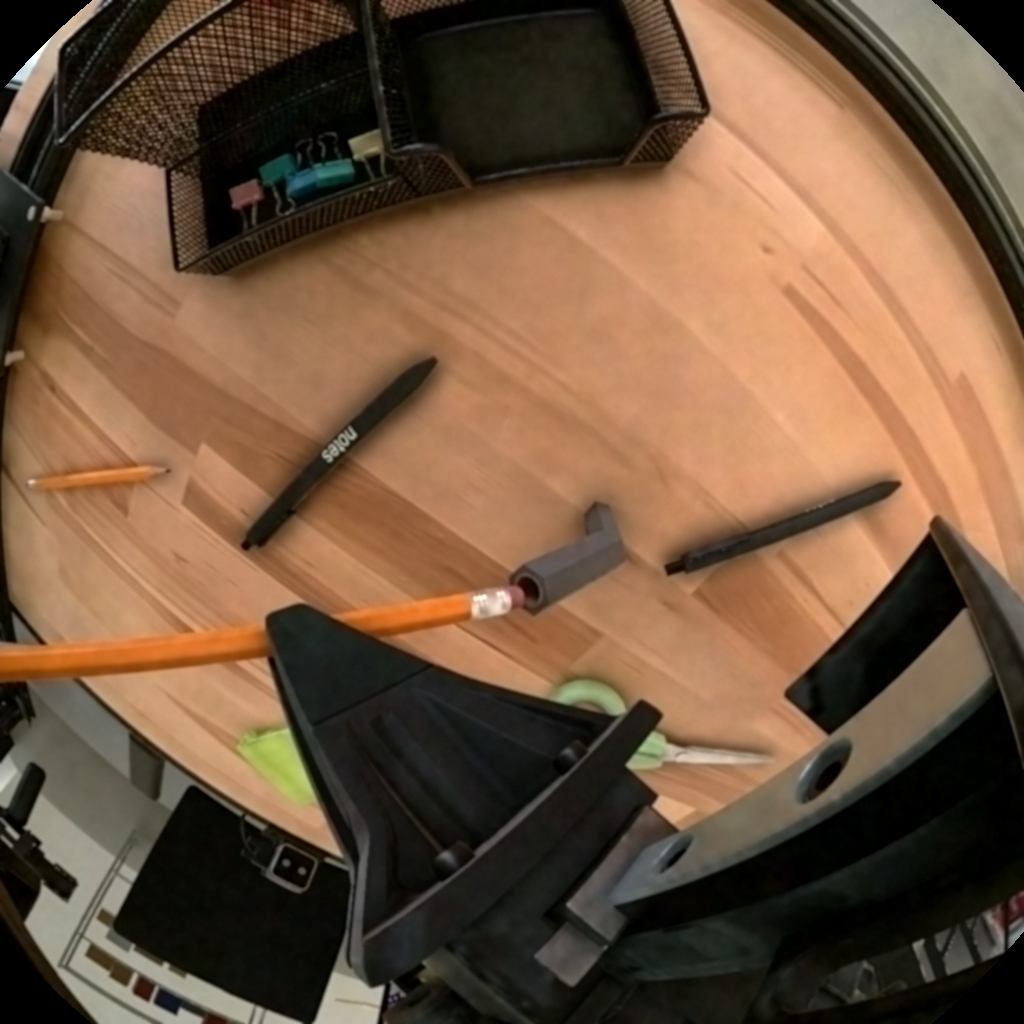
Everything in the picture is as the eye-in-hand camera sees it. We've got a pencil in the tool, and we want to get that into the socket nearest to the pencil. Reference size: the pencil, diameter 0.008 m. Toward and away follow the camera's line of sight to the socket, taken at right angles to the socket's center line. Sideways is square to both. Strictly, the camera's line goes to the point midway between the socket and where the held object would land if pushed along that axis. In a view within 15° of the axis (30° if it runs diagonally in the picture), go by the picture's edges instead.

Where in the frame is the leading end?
(518, 596)
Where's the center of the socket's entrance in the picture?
(528, 590)
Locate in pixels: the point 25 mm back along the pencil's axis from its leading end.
(443, 611)
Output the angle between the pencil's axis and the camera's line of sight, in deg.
55
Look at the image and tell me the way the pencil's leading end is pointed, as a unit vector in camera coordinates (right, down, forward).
[0.81, -0.06, 0.59]
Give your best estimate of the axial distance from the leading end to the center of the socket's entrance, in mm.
4.7
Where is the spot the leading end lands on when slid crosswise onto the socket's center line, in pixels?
(518, 595)
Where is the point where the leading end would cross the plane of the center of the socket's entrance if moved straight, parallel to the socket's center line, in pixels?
(528, 591)
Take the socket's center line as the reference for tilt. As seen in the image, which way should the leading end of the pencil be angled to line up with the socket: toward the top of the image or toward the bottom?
top
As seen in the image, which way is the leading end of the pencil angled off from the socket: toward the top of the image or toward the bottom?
bottom
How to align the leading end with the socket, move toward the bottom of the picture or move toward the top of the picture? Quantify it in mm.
0.4 mm up
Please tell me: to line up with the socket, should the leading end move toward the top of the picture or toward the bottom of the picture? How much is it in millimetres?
0.4 mm up
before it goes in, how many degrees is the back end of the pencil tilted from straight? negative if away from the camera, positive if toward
-8°
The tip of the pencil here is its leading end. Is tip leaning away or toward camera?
toward
